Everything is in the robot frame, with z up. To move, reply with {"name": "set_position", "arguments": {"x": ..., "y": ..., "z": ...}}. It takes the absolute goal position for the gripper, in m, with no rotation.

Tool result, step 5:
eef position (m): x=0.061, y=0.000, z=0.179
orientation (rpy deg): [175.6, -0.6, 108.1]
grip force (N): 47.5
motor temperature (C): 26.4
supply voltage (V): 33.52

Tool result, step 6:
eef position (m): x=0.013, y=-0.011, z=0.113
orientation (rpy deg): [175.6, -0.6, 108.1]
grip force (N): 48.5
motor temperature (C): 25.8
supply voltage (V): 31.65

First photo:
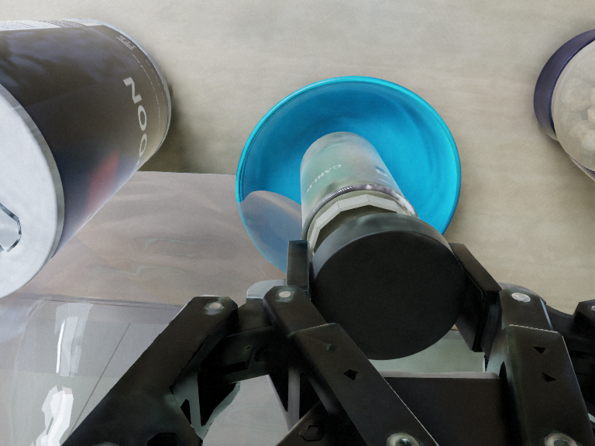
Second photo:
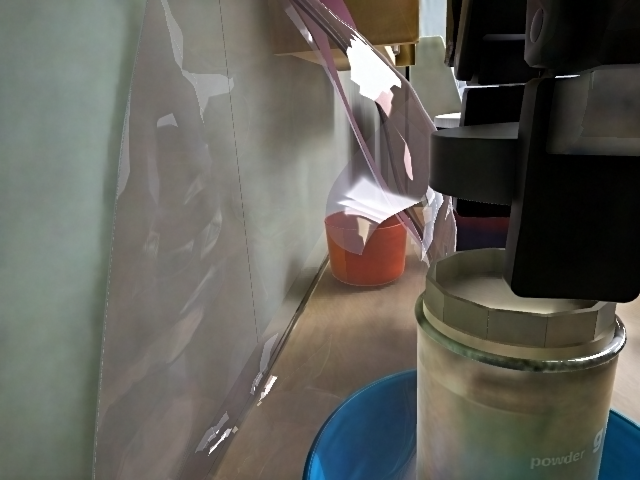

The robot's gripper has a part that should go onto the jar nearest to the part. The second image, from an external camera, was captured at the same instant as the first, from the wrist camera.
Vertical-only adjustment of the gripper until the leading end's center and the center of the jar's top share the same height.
{"name": "set_position", "arguments": {"x": 0.013, "y": -0.011, "z": 0.089}}
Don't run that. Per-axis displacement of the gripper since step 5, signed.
x=-0.048, y=-0.011, z=-0.066
